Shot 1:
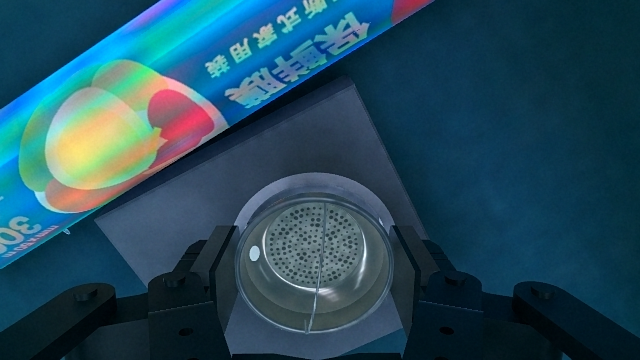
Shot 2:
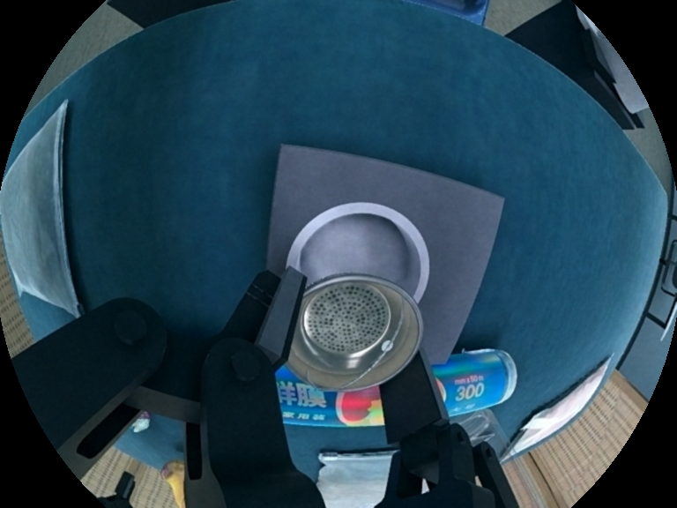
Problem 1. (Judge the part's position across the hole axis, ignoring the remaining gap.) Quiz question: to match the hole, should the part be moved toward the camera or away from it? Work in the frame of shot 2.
Toward it
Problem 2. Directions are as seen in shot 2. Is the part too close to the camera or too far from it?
Too far
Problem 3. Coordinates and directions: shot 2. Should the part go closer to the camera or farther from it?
Closer
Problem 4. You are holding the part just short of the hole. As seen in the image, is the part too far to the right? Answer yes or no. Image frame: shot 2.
No
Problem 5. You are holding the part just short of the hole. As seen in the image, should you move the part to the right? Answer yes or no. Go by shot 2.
Yes
